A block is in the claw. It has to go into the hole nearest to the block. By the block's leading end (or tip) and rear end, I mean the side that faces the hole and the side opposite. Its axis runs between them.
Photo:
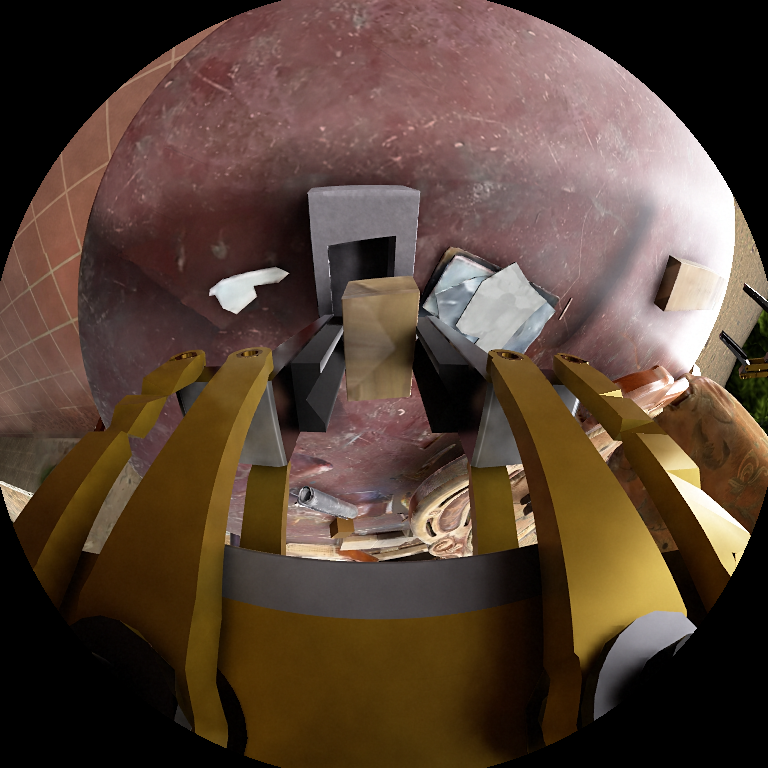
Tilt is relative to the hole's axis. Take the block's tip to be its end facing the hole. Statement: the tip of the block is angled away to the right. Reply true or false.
true
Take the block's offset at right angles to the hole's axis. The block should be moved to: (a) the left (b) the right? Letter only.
a
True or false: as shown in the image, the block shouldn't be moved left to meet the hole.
False
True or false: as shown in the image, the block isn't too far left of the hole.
True
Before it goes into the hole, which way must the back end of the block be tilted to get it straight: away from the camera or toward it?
The back end must be tilted 12° away from the camera.
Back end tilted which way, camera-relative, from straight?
Toward the camera.
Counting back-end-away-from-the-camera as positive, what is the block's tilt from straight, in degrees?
-12 degrees
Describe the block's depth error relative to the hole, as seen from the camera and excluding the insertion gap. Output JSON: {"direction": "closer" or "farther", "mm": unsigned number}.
{"direction": "farther", "mm": 18}
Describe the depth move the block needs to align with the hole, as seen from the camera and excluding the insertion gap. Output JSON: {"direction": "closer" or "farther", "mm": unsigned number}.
{"direction": "closer", "mm": 18}
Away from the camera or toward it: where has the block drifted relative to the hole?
Away from it
